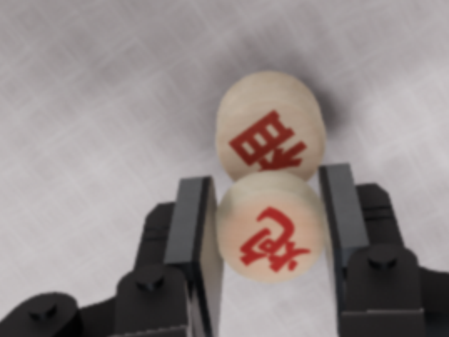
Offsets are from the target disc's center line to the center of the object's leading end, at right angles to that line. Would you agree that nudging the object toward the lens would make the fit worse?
No
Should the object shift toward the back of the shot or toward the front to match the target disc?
Toward the front
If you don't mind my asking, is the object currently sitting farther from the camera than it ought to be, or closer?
farther
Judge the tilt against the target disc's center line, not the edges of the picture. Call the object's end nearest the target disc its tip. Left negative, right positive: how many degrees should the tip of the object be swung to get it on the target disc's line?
4°
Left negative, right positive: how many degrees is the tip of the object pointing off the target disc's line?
-4°
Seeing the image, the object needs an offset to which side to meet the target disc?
The left
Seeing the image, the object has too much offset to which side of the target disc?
The right
